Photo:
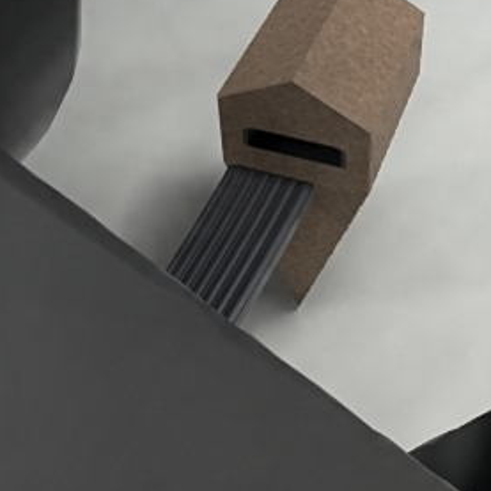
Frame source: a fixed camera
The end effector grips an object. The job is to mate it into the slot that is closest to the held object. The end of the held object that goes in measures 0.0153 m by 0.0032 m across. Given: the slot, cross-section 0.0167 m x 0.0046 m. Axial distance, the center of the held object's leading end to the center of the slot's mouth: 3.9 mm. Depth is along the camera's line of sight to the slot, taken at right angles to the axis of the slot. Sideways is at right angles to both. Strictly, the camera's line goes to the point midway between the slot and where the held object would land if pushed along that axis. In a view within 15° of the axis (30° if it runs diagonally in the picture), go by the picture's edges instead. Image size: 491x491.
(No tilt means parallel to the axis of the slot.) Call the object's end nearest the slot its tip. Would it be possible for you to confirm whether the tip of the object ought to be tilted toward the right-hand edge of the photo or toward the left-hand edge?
It ought to be tilted toward the left-hand edge.
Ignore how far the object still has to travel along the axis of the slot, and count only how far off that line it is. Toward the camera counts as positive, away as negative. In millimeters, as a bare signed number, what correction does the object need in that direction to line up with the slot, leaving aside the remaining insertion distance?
4
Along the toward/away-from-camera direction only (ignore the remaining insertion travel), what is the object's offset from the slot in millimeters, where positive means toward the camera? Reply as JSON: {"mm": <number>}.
{"mm": -4}
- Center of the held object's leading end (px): (274, 174)
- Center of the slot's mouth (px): (294, 147)
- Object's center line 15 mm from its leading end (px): (235, 238)
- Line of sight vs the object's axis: 51°
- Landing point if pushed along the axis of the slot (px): (283, 158)
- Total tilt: 3°
